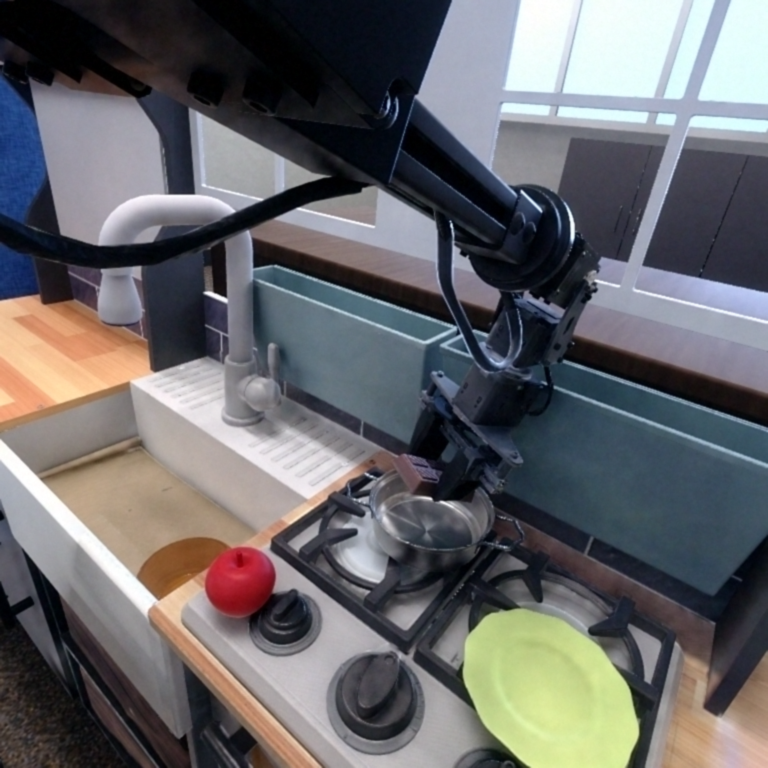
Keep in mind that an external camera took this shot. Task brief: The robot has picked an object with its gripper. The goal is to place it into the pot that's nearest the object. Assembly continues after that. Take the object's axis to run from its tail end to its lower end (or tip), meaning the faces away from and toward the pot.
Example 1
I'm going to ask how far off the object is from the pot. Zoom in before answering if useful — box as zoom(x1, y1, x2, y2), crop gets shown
zoom(260, 390, 540, 670)
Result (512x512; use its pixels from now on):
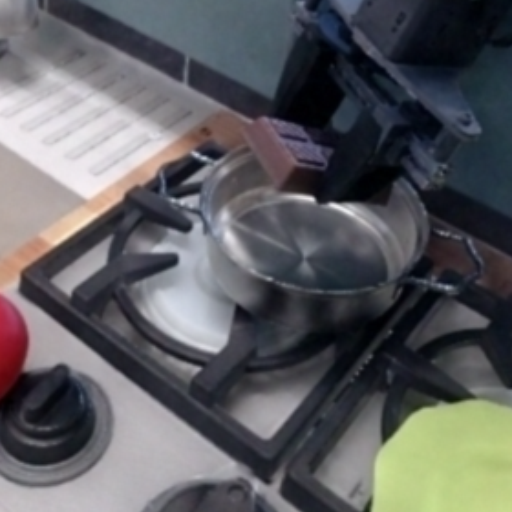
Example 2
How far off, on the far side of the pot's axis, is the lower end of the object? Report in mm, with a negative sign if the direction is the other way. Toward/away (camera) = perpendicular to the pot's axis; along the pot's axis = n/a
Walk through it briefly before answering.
Lower end at (314, 170), pot at (313, 206)
Gap along the axis ≈ 26.9 mm
Pushed straight in, it lands at (305, 220)
Its miss has a component of 15.7 px nearer to the camera
Scale that way ≈ 1.57 px/mm
Offset = 15.7 / 1.57 = 10.0 mm
=> -10.0
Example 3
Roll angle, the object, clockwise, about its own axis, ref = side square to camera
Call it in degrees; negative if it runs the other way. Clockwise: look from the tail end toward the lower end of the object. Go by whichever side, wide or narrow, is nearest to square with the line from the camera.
34
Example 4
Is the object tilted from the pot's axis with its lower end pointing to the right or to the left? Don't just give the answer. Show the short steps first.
Lower end at (314, 170)
10 mm back along its center line: (328, 152)
If it were straight, that would be at (317, 150)
The difference has a component of 11.0 px to the right
At about 2.51 px/mm, that's 11.0 / 2.51 = 4.4 mm
Its tail end leans asin(4.4 / 10) = 26° that way, so its lower end points to the left
=> Left
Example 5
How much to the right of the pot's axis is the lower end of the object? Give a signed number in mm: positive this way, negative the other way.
-2.4
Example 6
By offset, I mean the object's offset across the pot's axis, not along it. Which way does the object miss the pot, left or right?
left
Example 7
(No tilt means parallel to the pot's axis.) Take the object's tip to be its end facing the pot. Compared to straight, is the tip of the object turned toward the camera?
Yes
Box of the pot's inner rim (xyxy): [202, 137, 424, 291]
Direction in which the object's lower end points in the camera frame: [-0.55, 0.78, 0.30]
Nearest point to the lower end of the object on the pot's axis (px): (322, 156)
